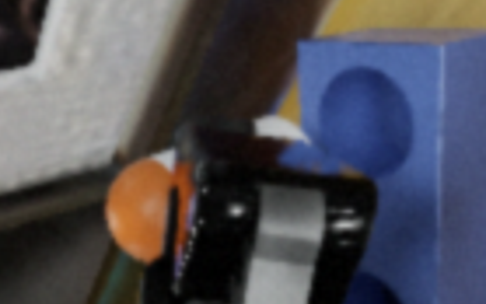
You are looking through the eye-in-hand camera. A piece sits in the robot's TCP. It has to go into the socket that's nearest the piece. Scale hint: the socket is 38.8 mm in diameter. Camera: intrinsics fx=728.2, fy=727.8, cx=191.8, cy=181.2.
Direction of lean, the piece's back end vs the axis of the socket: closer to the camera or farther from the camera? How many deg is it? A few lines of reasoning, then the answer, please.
If it were straight, the piece would be seen about 45° from end-on
It's seen about 50° from end-on
Its back end leans 50 - 45 = 5° farther from the camera, so its leading end points closer to the camera
So: Farther, 5°
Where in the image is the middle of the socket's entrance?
(363, 124)
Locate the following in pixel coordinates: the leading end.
(281, 171)
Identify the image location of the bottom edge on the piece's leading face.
(298, 224)
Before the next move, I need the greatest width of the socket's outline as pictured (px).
115 px
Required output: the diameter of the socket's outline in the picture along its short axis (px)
93 px
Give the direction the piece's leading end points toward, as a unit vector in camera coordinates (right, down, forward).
[0.80, -0.24, 0.55]
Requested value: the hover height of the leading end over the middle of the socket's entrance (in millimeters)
38.8 mm
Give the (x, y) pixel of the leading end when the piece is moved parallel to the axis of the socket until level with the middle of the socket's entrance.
(359, 146)
